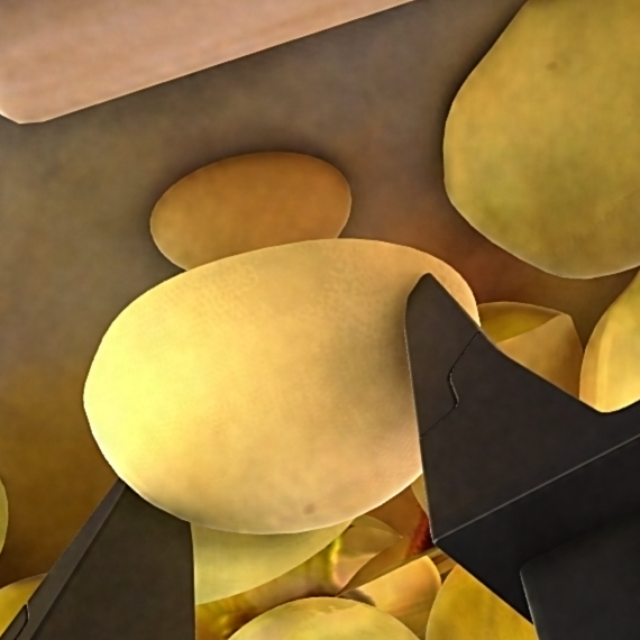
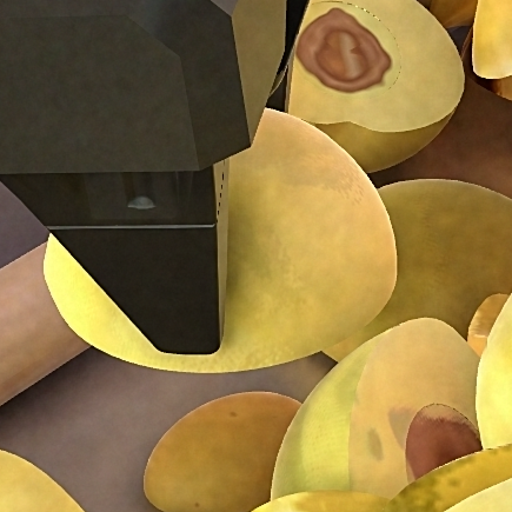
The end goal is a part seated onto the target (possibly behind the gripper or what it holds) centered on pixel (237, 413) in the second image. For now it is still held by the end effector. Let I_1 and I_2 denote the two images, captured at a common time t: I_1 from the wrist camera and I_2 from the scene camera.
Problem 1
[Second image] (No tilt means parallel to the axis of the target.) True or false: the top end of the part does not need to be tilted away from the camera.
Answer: False

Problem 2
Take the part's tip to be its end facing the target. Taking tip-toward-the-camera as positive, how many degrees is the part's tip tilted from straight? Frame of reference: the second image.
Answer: -4 degrees

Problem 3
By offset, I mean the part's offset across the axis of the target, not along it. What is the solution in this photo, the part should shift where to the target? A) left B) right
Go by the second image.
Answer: B

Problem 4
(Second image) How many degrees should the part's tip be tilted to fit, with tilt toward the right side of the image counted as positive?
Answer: 4°

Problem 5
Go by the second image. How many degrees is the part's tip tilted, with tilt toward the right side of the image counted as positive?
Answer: -4°

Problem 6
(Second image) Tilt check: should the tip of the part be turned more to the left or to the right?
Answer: right
